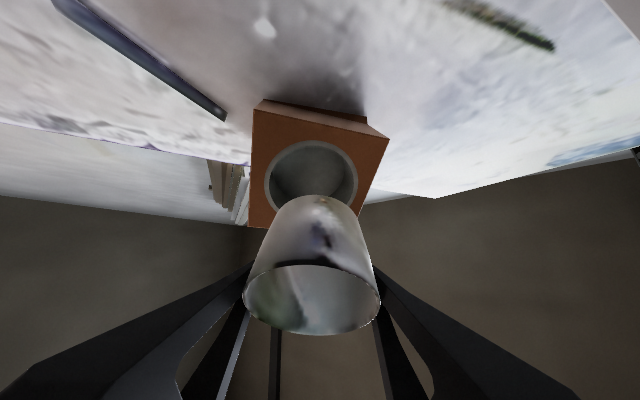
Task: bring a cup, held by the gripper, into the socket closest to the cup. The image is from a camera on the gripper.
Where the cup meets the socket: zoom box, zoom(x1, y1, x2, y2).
zoom(170, 110, 410, 350)
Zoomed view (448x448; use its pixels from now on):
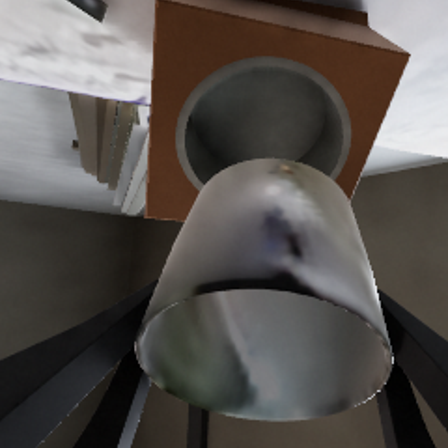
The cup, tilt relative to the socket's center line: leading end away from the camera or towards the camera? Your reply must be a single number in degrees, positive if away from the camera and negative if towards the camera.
-1
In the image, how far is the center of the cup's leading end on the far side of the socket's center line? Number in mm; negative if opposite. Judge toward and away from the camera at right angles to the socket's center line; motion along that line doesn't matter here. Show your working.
Leading end at (274, 221), socket at (266, 145)
Gap along the axis ≈ 32.6 mm
Pushed straight in, it lands at (265, 173)
Its miss has a component of 27.0 px away from the camera
Scale that way ≈ 1.96 px/mm
Offset = 27.0 / 1.96 = 13.8 mm
Final answer: 13.8
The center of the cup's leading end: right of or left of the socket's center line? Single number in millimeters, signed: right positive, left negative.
-2.5
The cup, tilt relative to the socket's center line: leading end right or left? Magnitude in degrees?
9 degrees right
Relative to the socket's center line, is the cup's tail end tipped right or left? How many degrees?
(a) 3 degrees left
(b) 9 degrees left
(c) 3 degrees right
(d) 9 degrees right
b
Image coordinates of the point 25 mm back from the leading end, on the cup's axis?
(270, 277)
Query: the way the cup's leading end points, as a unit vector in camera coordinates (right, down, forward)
[0.03, -0.58, 0.82]
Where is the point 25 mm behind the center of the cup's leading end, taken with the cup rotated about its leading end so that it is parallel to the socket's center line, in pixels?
(283, 274)
